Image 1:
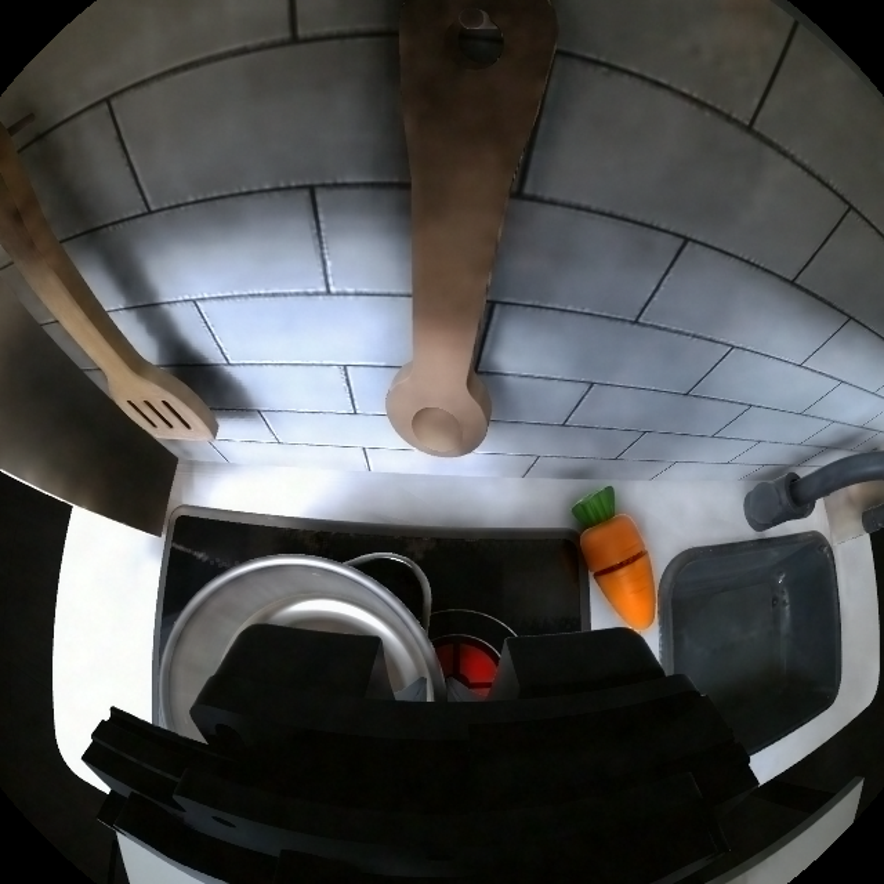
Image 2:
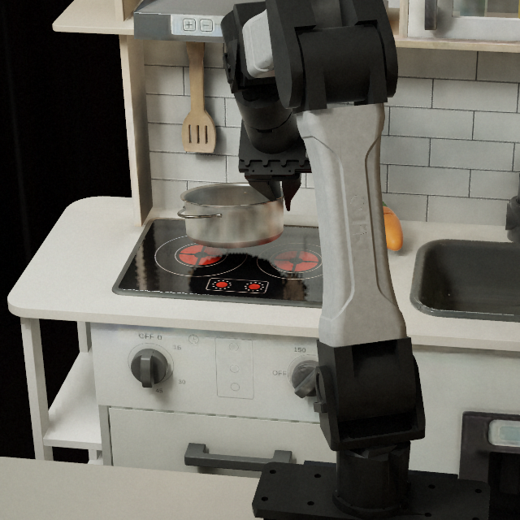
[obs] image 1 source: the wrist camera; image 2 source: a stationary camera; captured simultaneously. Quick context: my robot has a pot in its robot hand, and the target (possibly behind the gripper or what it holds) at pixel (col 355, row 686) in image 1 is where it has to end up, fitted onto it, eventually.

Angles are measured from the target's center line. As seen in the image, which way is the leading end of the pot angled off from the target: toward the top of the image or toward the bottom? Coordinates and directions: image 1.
bottom
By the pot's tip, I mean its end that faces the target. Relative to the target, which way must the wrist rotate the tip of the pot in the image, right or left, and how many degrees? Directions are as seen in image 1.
Left, 3 degrees
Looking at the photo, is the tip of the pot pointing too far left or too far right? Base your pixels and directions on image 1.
It's pointing too far right.
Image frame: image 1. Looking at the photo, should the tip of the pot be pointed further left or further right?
It should be pointed further left.
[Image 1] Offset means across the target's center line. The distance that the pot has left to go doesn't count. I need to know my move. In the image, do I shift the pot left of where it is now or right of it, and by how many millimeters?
Right of it, 13.3 mm
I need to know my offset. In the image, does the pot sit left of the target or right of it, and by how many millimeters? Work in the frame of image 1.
Left of it, 13.3 mm
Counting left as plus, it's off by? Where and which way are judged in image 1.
13.3 mm
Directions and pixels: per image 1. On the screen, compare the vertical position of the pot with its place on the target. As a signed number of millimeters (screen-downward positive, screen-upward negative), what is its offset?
+2.9 mm
